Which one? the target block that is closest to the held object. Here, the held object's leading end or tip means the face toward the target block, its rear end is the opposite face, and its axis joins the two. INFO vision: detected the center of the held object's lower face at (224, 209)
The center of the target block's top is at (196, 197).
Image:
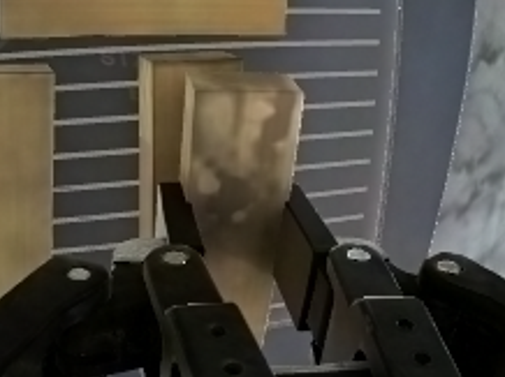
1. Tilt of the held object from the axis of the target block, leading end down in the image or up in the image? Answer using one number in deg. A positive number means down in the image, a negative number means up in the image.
-8
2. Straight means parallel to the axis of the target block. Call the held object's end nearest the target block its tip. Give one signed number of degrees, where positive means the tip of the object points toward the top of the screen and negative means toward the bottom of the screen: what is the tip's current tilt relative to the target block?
8
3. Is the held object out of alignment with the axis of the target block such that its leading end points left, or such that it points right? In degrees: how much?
10 degrees right
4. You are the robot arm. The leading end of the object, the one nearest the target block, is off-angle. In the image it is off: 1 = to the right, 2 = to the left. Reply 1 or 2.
1
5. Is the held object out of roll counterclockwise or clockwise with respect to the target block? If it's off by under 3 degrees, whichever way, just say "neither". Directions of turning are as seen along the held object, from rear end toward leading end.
neither
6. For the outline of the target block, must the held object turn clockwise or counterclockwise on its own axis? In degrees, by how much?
1 degree counterclockwise
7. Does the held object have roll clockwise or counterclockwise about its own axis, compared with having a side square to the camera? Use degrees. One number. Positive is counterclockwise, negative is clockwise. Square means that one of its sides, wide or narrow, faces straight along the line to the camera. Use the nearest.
-23
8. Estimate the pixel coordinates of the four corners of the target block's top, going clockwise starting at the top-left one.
(150, 61), (245, 57), (233, 311), (149, 323)
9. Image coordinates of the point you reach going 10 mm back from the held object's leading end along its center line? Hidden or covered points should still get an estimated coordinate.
(230, 228)
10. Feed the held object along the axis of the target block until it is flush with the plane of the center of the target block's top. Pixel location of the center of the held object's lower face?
(211, 197)
